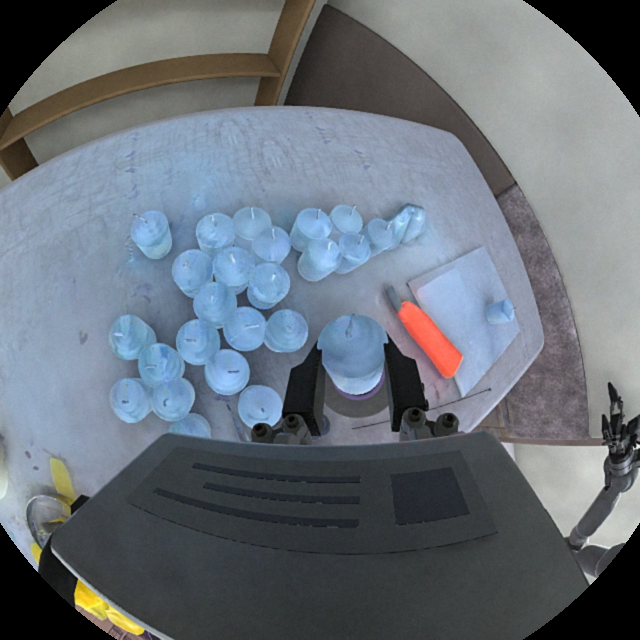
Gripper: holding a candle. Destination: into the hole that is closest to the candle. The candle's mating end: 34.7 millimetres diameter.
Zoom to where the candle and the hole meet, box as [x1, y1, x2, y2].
[290, 300, 410, 420]
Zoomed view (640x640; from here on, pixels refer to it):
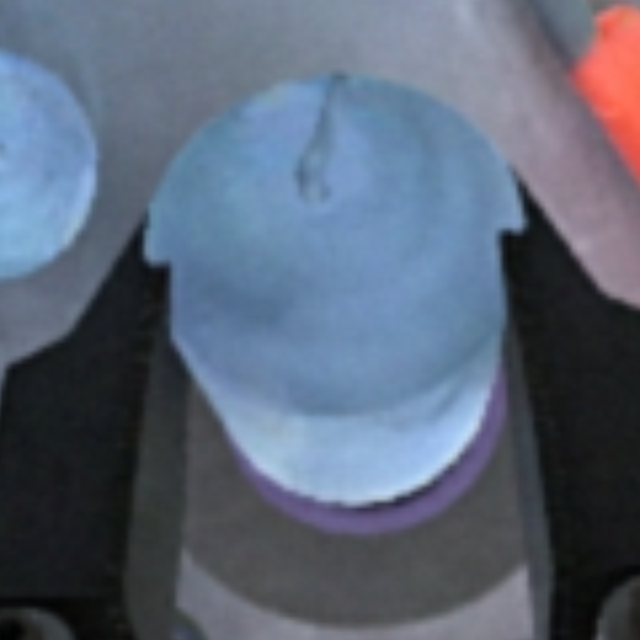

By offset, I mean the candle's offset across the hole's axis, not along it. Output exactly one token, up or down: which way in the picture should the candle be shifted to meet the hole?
up

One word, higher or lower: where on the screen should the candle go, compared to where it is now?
higher

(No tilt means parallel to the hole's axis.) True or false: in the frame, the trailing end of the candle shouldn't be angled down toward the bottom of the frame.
False

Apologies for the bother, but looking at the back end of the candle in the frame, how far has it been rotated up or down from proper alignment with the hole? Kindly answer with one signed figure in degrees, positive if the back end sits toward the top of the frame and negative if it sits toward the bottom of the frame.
+14.3°
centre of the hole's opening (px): (362, 390)
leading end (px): (355, 380)
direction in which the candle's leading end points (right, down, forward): [0.18, 0.54, 0.83]

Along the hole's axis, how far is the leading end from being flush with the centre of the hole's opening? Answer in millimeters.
Unclear from nearly end-on: about 16 to 38 mm. A side view would help.
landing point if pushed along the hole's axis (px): (366, 407)
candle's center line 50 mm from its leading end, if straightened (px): (327, 313)
